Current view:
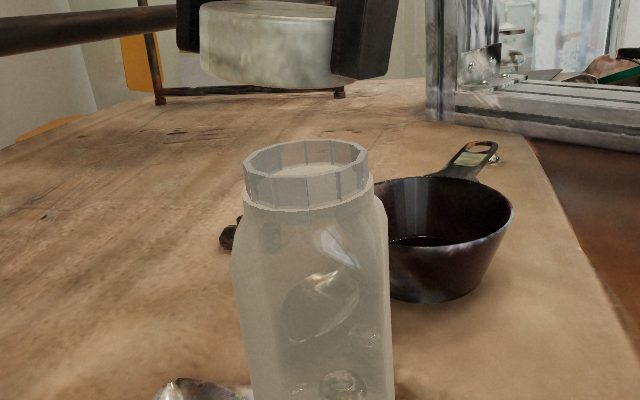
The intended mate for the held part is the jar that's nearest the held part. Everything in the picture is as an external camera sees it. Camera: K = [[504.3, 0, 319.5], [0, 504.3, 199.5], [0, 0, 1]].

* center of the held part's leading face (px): (281, 72)
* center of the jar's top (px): (304, 155)
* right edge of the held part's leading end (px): (359, 77)
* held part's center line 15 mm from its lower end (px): (284, 11)
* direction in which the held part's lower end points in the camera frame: [-0.08, 0.91, 0.42]
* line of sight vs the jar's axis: 72.5°
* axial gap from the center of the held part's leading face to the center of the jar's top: 24 mm
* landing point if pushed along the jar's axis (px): (291, 159)
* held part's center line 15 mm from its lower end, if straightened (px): (274, 10)

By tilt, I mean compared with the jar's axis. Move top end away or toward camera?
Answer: away

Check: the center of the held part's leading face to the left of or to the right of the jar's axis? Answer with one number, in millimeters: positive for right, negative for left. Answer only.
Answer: -4

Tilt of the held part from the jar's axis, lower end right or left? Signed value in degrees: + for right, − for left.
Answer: -9.3

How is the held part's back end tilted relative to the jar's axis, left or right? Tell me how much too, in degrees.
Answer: right, 9.3°

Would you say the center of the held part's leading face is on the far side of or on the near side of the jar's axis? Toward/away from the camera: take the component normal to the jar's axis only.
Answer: near side

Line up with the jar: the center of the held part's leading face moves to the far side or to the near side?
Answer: far side
